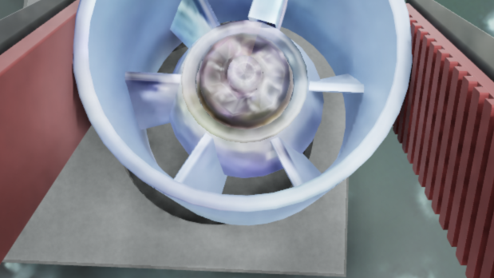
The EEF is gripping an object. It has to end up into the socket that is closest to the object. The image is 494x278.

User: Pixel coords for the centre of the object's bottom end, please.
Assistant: (246, 115)
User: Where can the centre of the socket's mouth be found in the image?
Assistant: (216, 124)
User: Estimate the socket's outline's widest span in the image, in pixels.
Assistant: 200
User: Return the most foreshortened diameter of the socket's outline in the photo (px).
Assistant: 194
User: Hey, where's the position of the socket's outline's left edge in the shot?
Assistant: (114, 122)
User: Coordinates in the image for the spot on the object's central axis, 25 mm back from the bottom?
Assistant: (245, 89)
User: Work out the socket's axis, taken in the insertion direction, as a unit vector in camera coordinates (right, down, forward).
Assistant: [-0.11, 0.15, 0.98]
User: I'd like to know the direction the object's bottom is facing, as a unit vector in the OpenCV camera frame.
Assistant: [-0.02, 0.17, 0.99]
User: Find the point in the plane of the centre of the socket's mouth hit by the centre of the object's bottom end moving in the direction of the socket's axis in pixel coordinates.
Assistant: (238, 135)
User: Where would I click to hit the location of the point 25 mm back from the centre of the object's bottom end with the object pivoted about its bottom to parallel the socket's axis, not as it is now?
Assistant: (255, 91)
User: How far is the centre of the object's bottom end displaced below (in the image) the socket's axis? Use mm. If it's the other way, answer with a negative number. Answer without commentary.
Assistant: 3.4
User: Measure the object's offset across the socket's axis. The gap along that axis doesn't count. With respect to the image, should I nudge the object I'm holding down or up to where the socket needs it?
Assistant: up
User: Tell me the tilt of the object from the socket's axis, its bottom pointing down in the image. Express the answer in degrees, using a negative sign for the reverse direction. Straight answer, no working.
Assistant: 1
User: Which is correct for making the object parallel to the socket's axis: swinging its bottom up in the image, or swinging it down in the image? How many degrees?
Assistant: 1° up
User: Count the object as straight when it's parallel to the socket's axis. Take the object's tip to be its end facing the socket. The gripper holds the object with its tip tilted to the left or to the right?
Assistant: The tip is tilted to the right.
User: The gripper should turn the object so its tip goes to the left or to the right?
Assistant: So the tip goes to the left.
